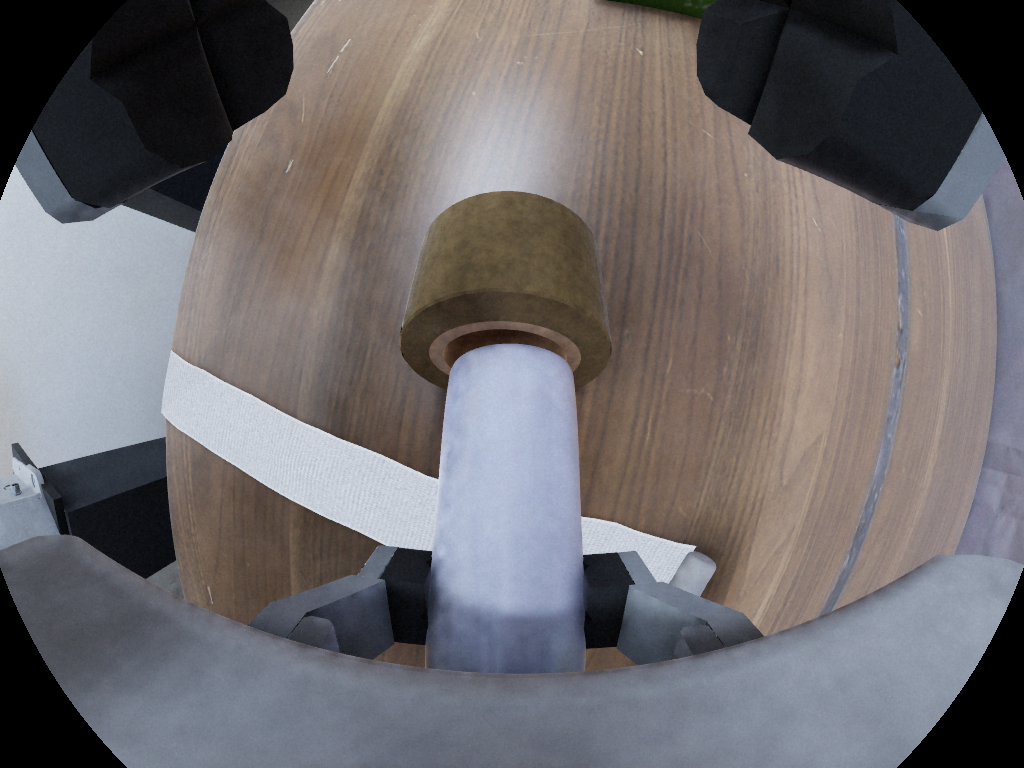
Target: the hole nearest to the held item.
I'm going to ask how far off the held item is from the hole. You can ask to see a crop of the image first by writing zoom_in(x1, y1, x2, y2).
zoom_in(280, 300, 740, 760)
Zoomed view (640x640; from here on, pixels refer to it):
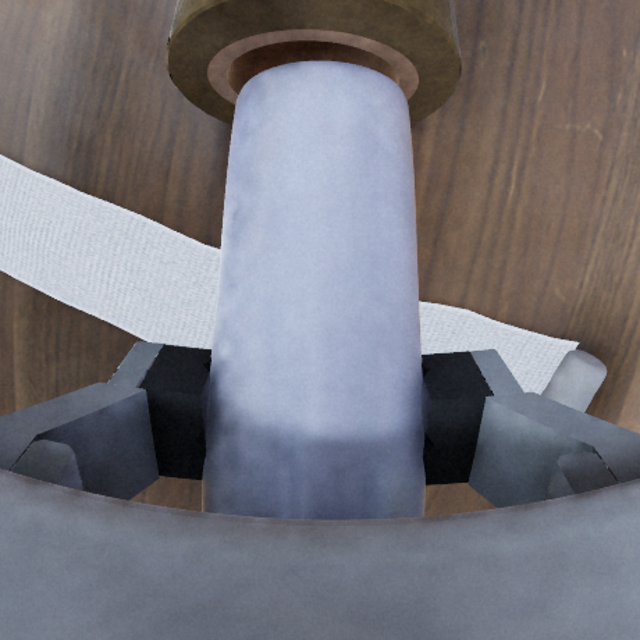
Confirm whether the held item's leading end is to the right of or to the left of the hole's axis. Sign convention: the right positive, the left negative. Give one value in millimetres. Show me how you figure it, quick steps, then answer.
Leading end at (322, 103), hole at (312, 82)
Gap along the axis ≈ 4.3 mm
Pushed straight in, it lands at (322, 84)
Its miss has a component of 10.4 px to the right
Scale that way ≈ 4.79 px/mm
Offset = 10.4 / 4.79 = 2.2 mm
Answer: 2.2
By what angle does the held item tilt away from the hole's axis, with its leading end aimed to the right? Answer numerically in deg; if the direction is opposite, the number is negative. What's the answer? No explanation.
-1
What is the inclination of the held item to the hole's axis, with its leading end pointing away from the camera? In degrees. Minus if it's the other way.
6
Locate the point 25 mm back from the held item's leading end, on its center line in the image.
(319, 217)
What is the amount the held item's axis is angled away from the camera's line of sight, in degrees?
56
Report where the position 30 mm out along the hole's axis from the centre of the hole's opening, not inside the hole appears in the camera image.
(306, 223)
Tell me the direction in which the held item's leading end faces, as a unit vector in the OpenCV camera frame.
[0.02, -0.85, 0.53]
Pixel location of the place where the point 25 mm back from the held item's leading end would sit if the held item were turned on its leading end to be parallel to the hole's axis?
(317, 221)
